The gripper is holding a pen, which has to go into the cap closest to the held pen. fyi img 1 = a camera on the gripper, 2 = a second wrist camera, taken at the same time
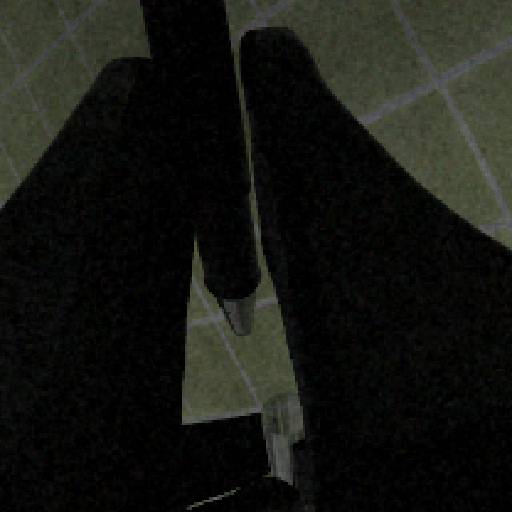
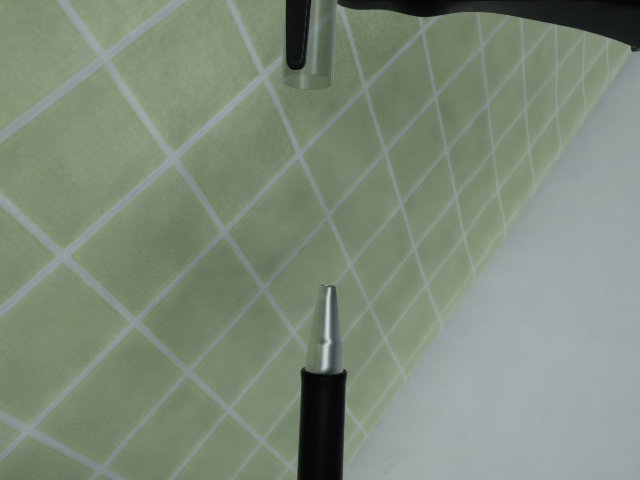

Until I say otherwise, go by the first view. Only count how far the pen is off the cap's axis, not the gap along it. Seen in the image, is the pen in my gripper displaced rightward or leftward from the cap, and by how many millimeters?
Leftward, 5.4 mm
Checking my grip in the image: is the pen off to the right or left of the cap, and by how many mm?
Left, 5.4 mm
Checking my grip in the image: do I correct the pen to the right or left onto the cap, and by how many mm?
Right, 5.4 mm
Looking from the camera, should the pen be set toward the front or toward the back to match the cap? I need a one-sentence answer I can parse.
It should be set toward the back.
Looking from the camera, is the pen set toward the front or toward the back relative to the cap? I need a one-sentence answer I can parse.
It is set toward the front.
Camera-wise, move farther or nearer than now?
Farther
